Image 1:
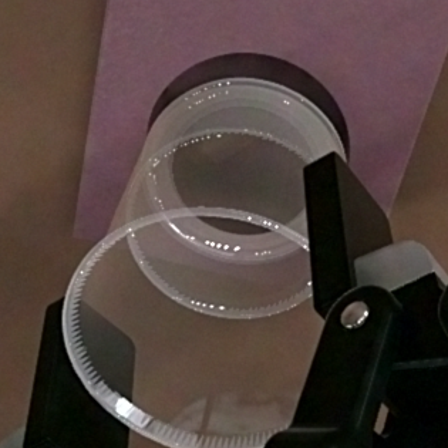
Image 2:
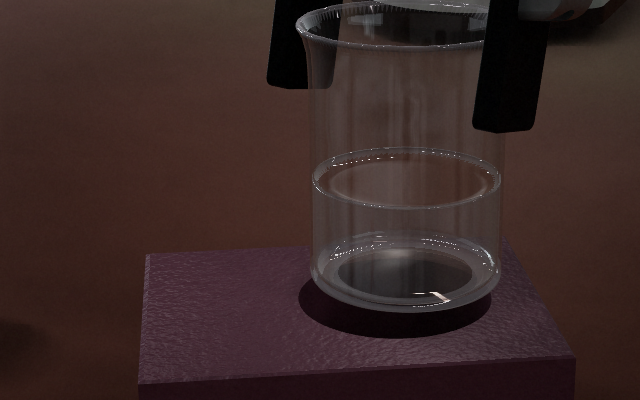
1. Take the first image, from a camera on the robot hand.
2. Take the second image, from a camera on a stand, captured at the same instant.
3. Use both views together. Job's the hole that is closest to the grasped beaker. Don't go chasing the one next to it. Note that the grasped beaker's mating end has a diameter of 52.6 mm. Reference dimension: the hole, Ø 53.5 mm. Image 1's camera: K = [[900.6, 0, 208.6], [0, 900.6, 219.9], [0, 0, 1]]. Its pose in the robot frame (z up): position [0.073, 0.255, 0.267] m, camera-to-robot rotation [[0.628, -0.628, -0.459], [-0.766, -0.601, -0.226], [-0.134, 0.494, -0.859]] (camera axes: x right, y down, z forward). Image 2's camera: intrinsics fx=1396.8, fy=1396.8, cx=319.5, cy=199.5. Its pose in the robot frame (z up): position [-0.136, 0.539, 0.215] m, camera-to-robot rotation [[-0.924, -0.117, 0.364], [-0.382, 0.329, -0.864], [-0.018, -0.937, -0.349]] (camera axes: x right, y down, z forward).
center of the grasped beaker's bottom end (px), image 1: [244, 170]
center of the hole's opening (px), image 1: [246, 150]
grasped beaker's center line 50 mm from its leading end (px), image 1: [223, 278]
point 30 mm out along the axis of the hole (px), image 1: [234, 205]
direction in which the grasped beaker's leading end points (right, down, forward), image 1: [0.12, -0.51, 0.85]
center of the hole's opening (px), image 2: [394, 296]
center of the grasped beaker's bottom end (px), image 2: [405, 277]
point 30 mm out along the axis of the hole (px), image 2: [394, 194]
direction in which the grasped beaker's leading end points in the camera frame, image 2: [0.01, 0.94, 0.33]
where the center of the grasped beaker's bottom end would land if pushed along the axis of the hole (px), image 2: [405, 294]
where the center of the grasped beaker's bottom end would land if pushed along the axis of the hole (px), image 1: [246, 161]

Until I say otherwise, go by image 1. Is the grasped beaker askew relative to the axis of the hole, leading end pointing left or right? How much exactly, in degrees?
left, 1°

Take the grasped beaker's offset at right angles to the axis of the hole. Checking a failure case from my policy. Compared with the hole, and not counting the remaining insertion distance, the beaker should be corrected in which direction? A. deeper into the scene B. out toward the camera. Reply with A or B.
B

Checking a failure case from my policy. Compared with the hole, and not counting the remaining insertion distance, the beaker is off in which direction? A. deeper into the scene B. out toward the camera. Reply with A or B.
A

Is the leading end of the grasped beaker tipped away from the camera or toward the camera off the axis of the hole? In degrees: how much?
toward, 1°
